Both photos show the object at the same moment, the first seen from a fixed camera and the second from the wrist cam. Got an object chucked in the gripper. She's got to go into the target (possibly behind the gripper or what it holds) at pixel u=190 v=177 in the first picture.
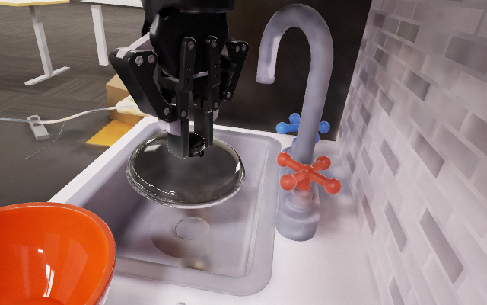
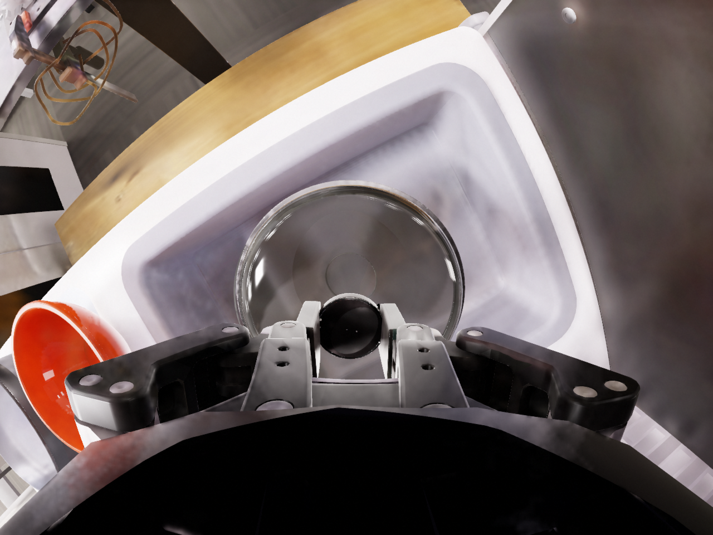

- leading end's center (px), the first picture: [188, 168]
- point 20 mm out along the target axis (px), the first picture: [190, 161]
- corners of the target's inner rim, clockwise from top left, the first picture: [159, 125], [271, 141], [252, 279], [45, 242]
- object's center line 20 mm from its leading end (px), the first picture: [189, 152]
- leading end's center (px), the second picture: [350, 298]
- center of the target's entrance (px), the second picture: [352, 298]
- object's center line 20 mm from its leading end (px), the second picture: [350, 314]
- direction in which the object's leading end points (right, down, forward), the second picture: [-0.01, -0.29, 0.96]
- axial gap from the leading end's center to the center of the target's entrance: 10 mm
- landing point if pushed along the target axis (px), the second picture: [350, 293]
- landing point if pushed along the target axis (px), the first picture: [188, 176]
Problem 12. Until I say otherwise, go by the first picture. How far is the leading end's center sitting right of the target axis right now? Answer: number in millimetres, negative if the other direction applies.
-3
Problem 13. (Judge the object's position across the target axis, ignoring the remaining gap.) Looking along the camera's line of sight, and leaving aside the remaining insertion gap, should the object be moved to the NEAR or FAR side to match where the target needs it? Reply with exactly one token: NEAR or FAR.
NEAR
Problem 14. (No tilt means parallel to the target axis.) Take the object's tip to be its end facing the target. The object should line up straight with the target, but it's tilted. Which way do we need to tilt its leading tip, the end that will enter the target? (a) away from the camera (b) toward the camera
b
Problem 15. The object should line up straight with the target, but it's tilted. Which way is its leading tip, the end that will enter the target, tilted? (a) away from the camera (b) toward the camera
a
